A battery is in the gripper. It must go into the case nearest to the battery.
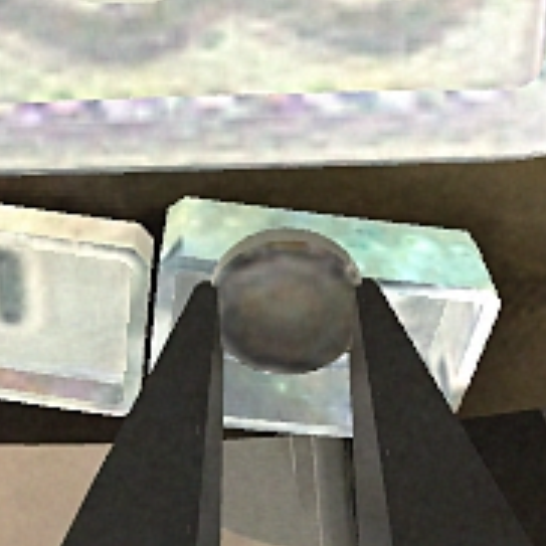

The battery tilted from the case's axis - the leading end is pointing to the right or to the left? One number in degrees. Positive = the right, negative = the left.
0.9
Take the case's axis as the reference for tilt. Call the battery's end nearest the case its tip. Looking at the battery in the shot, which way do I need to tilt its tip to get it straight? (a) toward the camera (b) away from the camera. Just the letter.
a
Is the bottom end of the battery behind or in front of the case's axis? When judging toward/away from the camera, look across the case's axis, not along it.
In front
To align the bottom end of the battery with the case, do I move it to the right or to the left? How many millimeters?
Right, 2.0 mm
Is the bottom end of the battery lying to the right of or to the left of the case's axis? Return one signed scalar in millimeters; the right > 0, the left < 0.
-2.0
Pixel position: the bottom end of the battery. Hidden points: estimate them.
(286, 291)
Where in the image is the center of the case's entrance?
(317, 360)
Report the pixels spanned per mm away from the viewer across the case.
8.9
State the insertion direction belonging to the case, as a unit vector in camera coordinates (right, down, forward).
[-0.06, -0.47, 0.88]
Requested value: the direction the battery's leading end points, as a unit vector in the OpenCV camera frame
[-0.03, -0.37, 0.93]
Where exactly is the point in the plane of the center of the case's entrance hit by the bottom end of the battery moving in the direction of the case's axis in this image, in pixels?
(285, 281)
